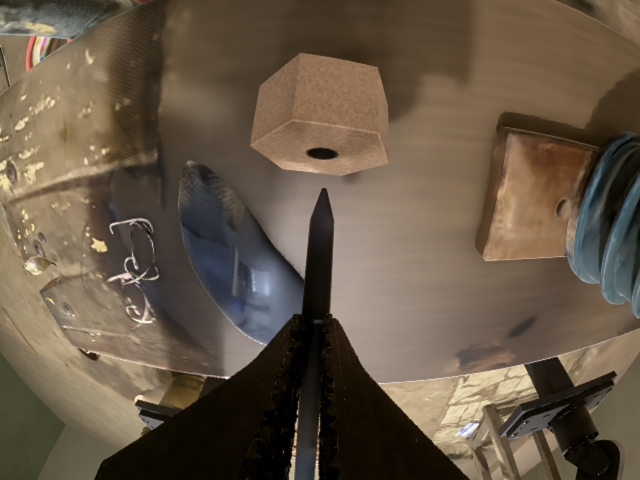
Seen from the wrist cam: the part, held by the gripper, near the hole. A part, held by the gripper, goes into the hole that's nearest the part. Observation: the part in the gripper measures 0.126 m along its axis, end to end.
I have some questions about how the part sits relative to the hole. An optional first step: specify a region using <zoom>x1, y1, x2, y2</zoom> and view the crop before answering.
<zoom>250, 130, 410, 290</zoom>
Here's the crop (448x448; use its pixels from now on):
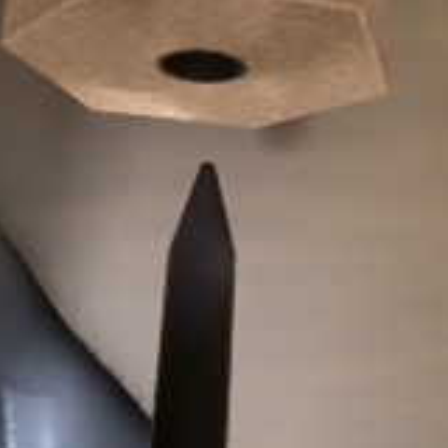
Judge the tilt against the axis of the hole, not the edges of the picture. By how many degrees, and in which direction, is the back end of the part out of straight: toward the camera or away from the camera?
8°, toward the camera
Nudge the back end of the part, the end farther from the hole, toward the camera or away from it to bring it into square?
Away from it
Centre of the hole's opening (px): (201, 67)
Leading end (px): (207, 164)
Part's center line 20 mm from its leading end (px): (197, 309)
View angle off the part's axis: 66°
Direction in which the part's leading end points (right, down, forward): [0.07, -0.97, 0.24]
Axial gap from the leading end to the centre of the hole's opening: 14 mm
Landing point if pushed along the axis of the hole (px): (213, 68)
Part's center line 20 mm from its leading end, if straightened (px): (198, 313)
